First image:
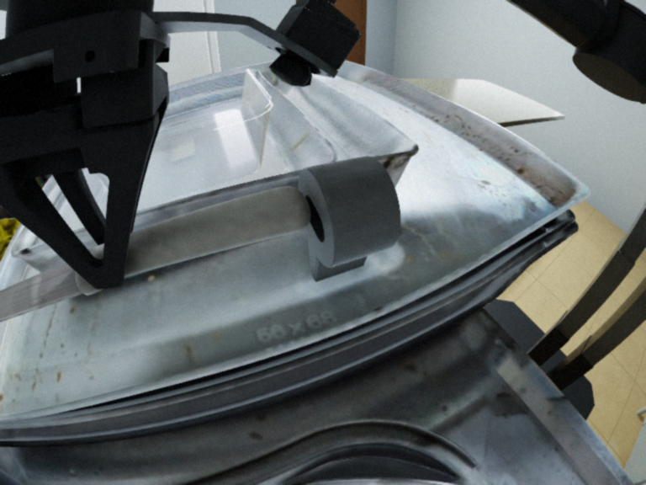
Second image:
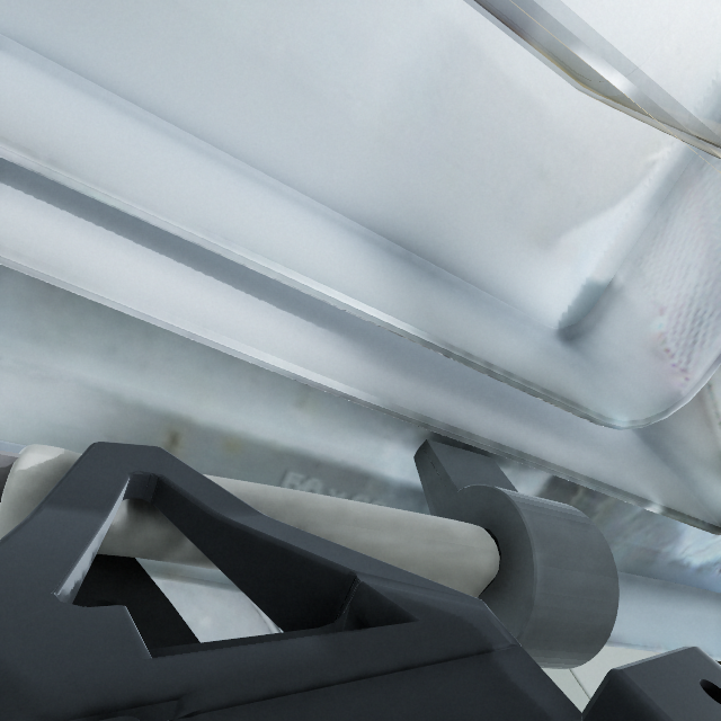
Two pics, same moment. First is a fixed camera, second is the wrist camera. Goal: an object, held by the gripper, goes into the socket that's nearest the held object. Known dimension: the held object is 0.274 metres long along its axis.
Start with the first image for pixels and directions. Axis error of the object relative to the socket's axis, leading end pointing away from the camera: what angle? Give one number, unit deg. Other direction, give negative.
0
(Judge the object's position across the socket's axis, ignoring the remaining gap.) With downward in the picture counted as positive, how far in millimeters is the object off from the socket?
-7 mm
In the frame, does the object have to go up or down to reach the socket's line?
It has to go down in the frame.
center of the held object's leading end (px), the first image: [306, 204]
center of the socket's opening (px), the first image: [314, 218]
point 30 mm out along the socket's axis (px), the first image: [253, 234]
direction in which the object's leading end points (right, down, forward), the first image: [0.92, -0.28, 0.26]
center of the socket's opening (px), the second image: [471, 567]
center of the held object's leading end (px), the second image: [482, 570]
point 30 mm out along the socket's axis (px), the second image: [386, 554]
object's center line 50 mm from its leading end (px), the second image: [325, 544]
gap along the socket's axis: 2 mm
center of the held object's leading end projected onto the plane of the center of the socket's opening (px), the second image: [488, 570]
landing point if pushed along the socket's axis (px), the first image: [310, 203]
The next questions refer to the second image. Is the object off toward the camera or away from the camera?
toward the camera
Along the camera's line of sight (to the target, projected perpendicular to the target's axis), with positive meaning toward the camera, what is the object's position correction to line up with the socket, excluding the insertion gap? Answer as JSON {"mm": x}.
{"mm": -7}
